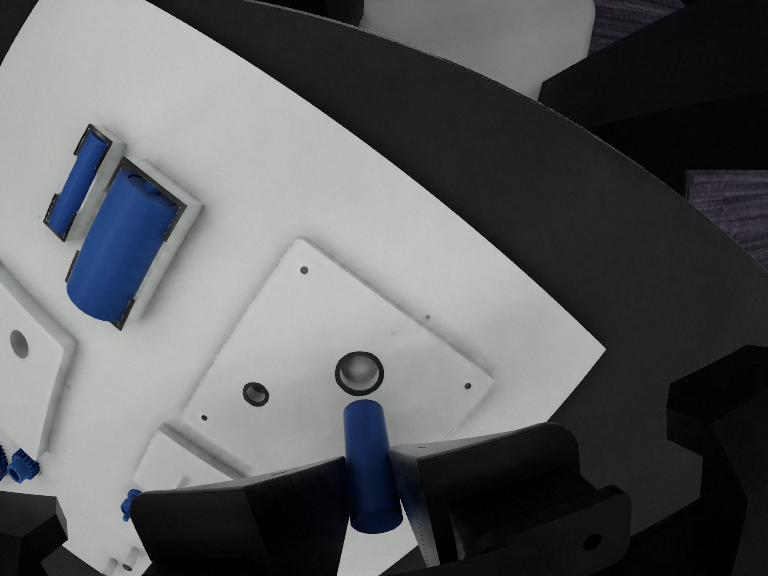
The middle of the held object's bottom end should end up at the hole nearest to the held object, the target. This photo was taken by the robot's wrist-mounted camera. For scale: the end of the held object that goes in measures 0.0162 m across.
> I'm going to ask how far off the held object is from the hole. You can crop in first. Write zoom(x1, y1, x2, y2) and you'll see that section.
zoom(250, 320, 500, 570)
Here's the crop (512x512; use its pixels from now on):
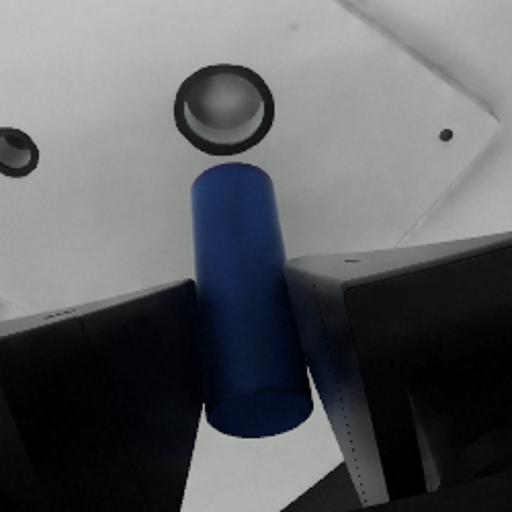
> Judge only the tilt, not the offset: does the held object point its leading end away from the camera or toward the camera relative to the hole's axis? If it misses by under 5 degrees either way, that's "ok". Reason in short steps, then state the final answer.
Leading end at (232, 191)
30 mm back along its center line: (247, 315)
If it were straight, that would be at (235, 285)
The difference has a component of 33.6 px away from the camera
At about 4.68 px/mm, that's 33.6 / 4.68 = 7.2 mm
Its rear end leans asin(7.2 / 30) = 14° that way, so its leading end points toward the camera
Final answer: Toward
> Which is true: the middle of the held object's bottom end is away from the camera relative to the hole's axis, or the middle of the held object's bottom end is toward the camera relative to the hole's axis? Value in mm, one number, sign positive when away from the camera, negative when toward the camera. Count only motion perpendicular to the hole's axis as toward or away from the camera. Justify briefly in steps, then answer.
Leading end at (232, 191), hole at (224, 110)
Gap along the axis ≈ 24.1 mm
Pushed straight in, it lands at (230, 134)
Its miss has a component of 24.9 px away from the camera
Scale that way ≈ 4.11 px/mm
Offset = 24.9 / 4.11 = 6.1 mm
Final answer: 6.1
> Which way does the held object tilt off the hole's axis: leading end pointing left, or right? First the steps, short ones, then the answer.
Leading end at (232, 191)
30 mm back along its center line: (247, 315)
If it were straight, that would be at (235, 285)
The difference has a component of 11.3 px right
At about 6.2 px/mm, that's 11.3 / 6.2 = 1.8 mm
Its rear end leans asin(1.8 / 30) = 3° that way, so its leading end points left
Final answer: Left
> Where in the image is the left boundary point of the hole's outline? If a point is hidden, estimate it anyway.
(184, 110)
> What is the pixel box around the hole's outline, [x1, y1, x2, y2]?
[184, 73, 263, 145]
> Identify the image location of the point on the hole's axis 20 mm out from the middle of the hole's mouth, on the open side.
(224, 153)
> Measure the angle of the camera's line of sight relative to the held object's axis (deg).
45
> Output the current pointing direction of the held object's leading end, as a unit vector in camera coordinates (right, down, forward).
[-0.12, -0.45, 0.89]
